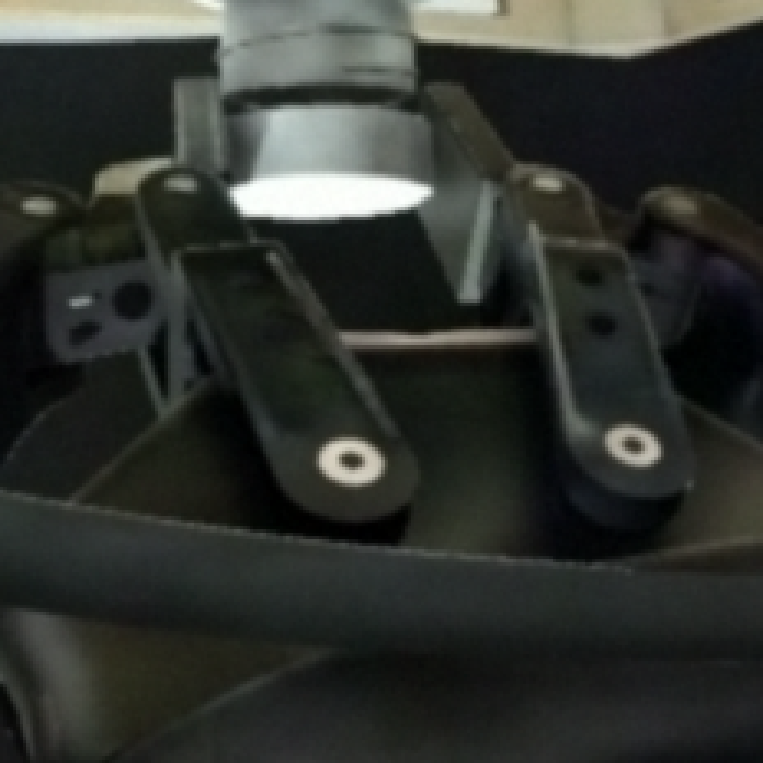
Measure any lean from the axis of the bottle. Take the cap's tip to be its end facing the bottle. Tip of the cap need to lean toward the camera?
Yes
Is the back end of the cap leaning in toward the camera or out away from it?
toward
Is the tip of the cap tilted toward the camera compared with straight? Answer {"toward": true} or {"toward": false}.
{"toward": false}
